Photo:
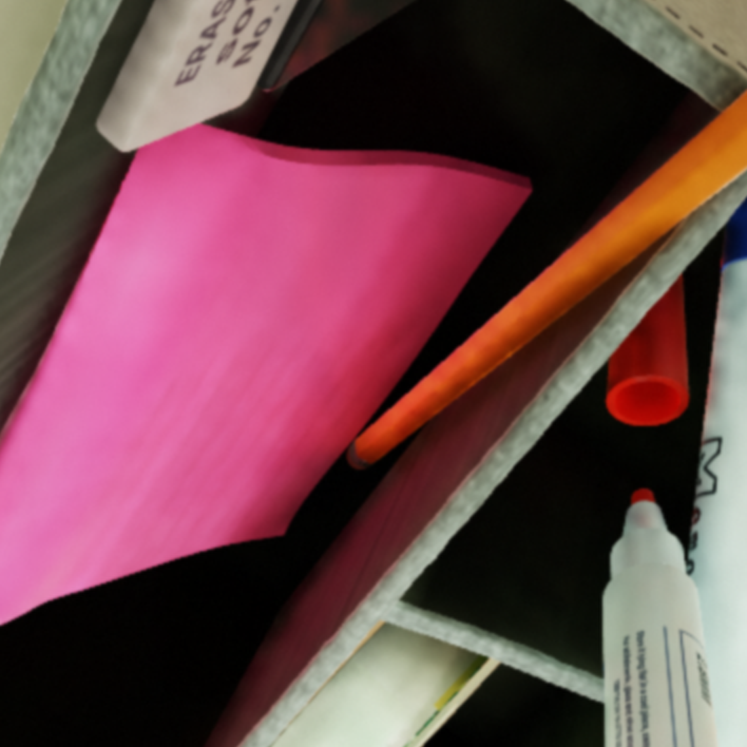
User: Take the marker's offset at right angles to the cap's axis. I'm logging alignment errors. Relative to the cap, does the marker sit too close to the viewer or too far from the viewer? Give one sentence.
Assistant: It sits too close to the viewer.
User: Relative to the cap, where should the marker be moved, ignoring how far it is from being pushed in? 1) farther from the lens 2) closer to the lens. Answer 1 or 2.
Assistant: 1
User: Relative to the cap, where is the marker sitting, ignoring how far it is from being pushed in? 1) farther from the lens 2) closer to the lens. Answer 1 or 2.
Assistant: 2
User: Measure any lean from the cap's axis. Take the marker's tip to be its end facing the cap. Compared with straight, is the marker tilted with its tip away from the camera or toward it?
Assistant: It's tilted with its tip away from the camera.
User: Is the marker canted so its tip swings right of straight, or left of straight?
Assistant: Left
